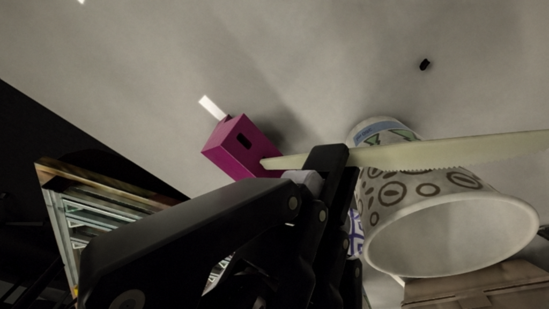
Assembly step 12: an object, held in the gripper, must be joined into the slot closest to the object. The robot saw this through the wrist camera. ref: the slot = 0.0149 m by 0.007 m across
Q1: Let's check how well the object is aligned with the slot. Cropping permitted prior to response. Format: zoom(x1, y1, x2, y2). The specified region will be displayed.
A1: zoom(230, 110, 330, 210)
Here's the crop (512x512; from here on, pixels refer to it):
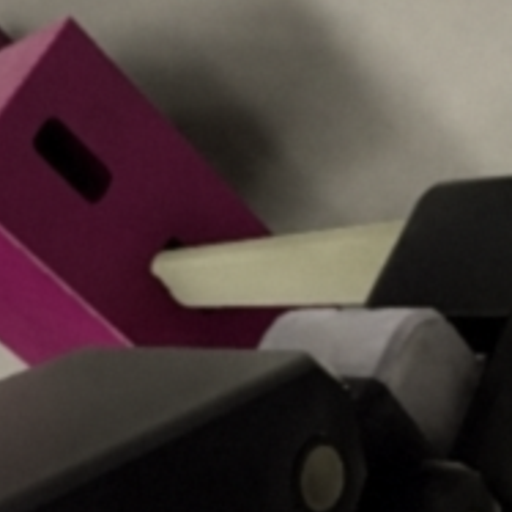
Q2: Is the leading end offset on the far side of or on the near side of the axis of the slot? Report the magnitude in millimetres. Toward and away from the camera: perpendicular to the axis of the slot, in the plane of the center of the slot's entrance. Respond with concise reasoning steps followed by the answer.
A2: Leading end at (167, 279), slot at (191, 277)
Gap along the axis ≈ 0.3 mm
Pushed straight in, it lands at (166, 279)
Its miss has a component of 24.9 px to the near side
Scale that way ≈ 4.57 px/mm
Offset = 24.9 / 4.57 = 5.4 mm
Final answer: 5.4 mm to the near side
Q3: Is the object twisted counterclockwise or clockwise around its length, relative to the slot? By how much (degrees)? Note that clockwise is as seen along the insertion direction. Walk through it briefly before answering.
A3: Across its leading end, its midline runs from (150, 258) to (184, 299)
Matched to the slot, that would run from (148, 260) to (185, 297)
So it's rolled about 5° clockwise
Final answer: 5° clockwise
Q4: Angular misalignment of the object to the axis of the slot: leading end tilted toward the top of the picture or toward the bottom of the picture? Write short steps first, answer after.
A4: Leading end at (167, 279)
30 mm back along its center line: (304, 270)
If it were straight, that would be at (302, 257)
The difference has a component of 13.3 px toward the bottom of the picture
At about 7.09 px/mm, that's 13.3 / 7.09 = 1.9 mm
Its back end leans asin(1.9 / 30) = 4° that way, so its leading end points toward the top of the picture
Final answer: up
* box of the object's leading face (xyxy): [147, 253, 187, 304]
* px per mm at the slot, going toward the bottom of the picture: 6.0
